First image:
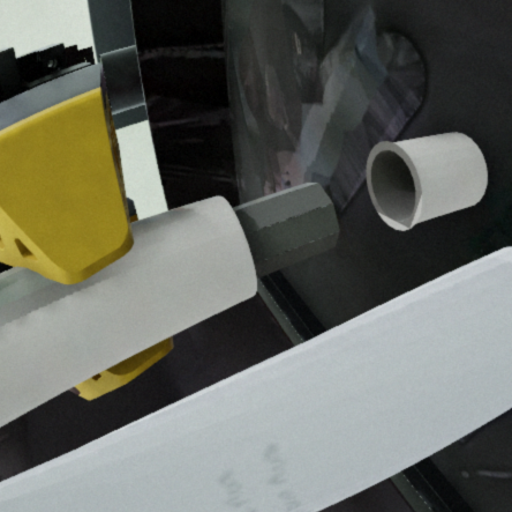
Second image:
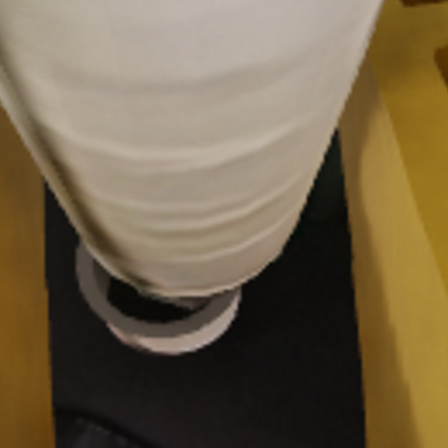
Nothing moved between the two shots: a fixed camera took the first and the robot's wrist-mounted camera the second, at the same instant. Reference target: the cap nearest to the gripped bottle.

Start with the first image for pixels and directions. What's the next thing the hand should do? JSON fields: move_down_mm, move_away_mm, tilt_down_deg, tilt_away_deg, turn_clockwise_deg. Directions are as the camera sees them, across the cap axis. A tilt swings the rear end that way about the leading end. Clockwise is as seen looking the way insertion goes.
{"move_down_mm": -1.7, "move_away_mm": -4.5, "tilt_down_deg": -1, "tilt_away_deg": -1, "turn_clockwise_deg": 0}
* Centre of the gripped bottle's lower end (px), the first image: [321, 214]
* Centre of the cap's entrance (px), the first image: [392, 186]
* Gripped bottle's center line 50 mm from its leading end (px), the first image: [121, 291]
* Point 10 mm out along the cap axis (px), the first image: [359, 195]
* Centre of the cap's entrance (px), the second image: [160, 261]
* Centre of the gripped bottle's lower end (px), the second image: [187, 245]
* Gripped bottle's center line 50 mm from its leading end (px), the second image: [181, 104]
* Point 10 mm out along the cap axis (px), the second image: [157, 245]
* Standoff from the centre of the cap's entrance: 19 mm
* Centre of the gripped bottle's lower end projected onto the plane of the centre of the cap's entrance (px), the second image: [190, 277]
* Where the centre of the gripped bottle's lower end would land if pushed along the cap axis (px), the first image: [384, 195]
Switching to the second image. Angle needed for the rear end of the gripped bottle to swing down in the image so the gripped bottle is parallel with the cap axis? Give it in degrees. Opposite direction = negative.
0
